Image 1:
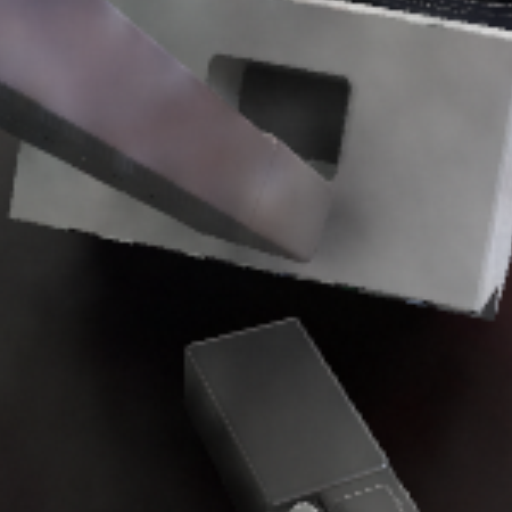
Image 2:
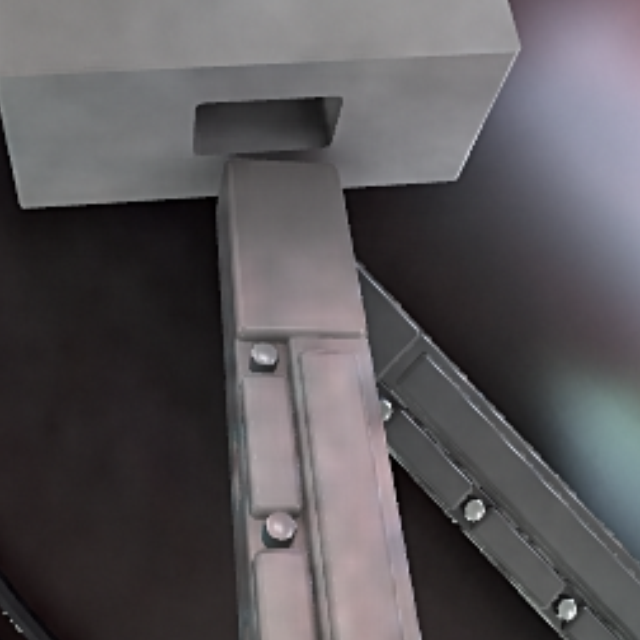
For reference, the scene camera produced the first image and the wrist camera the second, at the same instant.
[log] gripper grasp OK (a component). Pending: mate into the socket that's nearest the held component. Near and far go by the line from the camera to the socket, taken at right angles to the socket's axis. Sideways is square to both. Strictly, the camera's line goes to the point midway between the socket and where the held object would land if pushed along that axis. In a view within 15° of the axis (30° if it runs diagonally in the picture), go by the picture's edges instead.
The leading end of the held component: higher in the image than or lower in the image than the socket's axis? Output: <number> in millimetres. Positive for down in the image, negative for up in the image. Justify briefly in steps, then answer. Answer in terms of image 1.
Leading end at (267,210), socket at (272,117)
Gap along the axis ≈ 3.3 mm
Pushed straight in, it lands at (273,207)
Its miss has a component of 84.1 px down in the image
Scale that way ≈ 6.85 px/mm
Offset = 84.1 / 6.85 = 12.3 mm
Answer: +12.3

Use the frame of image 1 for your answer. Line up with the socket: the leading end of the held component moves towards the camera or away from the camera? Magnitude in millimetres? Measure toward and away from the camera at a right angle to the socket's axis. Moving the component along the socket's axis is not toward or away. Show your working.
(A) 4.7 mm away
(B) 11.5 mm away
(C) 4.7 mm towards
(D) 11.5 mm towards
Image 1: leading end at (267,210), socket at (272,117)
Image 2: leading end at (276,185), socket at (266,126)
Let g be the gap along the axis, d the offset away from image 1's camera, and s the offset downward in image 1
s ≈ 12.3 mm
In image 1 it looks 4.2 mm out along the axis: 0.28 g + 0.96 d - 0.1 s = 4.2
In image 2 it looks 9.3 mm out along the axis: 0.87 g + 0.19 d + 0.45 s = 9.3
Solving: g = 3.3 mm, d = 4.7 mm
Answer: C

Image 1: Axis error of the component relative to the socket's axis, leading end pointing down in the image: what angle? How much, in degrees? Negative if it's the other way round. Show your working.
Leading end at (267,210)
50 mm back along its center line: (148,130)
If it were straight, that would be at (143,271)
The difference has a component of 130.3 px up in the image
At about 8.99 px/mm, that's 130.3 / 8.99 = 14.5 mm
Its tail end leans asin(14.5 / 50) = 17° that way, so its leading end points down in the image
Answer: +17
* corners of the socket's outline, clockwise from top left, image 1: (210,52), (352,78), (335,183), (194,156)
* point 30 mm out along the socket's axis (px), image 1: (207,135)
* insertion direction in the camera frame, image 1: [0.14, -0.06, 0.99]
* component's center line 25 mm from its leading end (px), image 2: (291,314)
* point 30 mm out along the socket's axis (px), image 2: (291,321)
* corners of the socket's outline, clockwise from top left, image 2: (195,103), (344,95), (330,147), (192,155)
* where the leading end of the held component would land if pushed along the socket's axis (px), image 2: (273,166)
